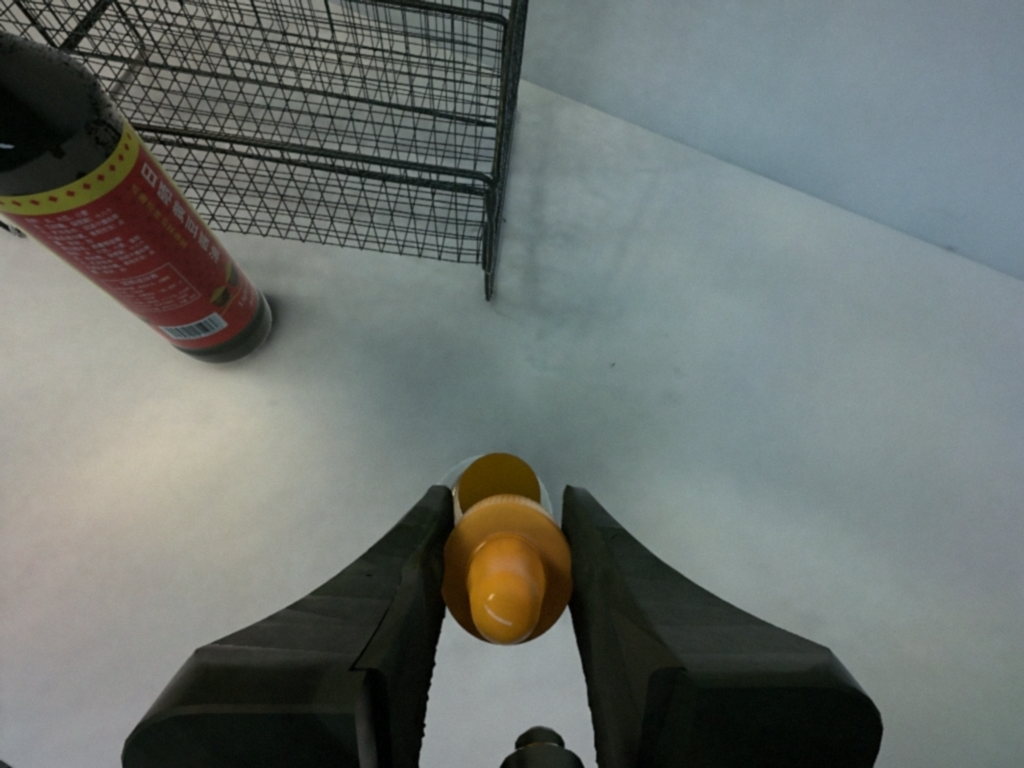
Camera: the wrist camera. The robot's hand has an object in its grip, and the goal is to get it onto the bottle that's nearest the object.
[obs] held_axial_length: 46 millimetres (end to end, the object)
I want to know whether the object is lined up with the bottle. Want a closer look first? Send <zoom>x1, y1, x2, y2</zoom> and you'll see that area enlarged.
<zoom>280, 368, 680, 768</zoom>
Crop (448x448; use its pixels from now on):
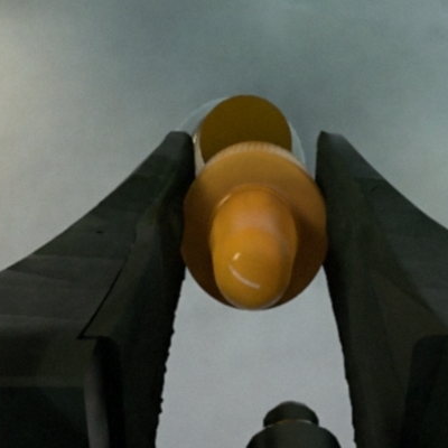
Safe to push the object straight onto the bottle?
No. Swing the object's tail end 4.6° right and 12.7° up in the image, pivoting on its bottom. Shift the object 1.4 mm left and 17.8 mm up in the image. Then guide it straight on.
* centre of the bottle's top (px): (246, 140)
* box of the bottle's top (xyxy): [199, 95, 291, 188]
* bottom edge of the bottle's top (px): (245, 189)
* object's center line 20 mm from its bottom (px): (253, 231)
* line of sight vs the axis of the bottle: 9.3°
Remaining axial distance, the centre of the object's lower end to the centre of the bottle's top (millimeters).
Hard to tell from nearly end-on: roughly 10 to 25 mm. A side view would settle it.
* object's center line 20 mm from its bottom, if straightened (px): (262, 206)
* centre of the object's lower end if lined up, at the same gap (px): (249, 132)
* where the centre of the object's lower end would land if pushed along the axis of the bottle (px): (250, 210)
